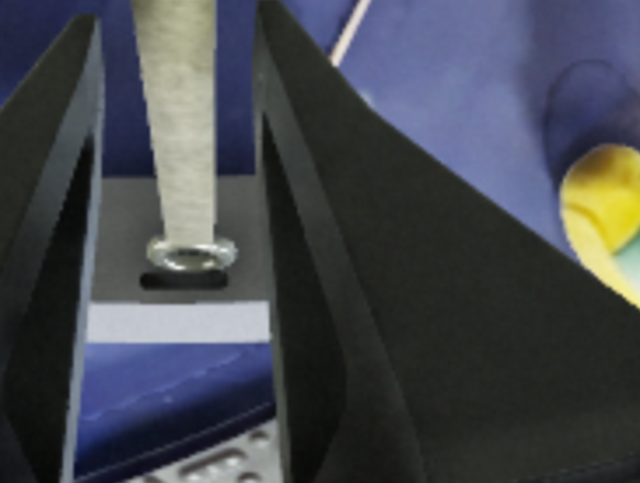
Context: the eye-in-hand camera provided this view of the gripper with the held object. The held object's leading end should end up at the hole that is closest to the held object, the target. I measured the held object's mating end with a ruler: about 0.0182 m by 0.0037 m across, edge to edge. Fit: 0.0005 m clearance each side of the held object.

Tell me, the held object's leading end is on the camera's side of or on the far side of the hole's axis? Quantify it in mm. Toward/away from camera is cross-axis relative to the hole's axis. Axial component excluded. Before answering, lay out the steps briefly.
Leading end at (192, 266), hole at (184, 280)
Gap along the axis ≈ 2.4 mm
Pushed straight in, it lands at (192, 271)
Its miss has a component of 8.6 px away from the camera
Scale that way ≈ 3.91 px/mm
Offset = 8.6 / 3.91 = 2.2 mm
So: Far side, 2.2 mm
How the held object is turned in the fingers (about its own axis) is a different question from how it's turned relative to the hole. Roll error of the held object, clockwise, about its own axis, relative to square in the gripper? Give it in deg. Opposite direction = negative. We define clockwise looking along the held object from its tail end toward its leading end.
+3
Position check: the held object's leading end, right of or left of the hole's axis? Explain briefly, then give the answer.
Leading end at (192, 266), hole at (184, 280)
Gap along the axis ≈ 2.4 mm
Pushed straight in, it lands at (192, 271)
Its miss has a component of 8.4 px right
Scale that way ≈ 4.68 px/mm
Offset = 8.4 / 4.68 = 1.8 mm
So: Right
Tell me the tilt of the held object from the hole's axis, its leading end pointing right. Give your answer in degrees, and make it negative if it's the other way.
+1
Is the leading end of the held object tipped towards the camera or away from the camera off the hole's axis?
Away
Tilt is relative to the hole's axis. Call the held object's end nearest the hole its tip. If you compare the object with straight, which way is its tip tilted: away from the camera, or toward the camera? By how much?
Away from the camera, 10 degrees
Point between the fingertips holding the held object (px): (176, 42)
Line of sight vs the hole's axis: 28 degrees
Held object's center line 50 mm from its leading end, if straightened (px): (187, 127)
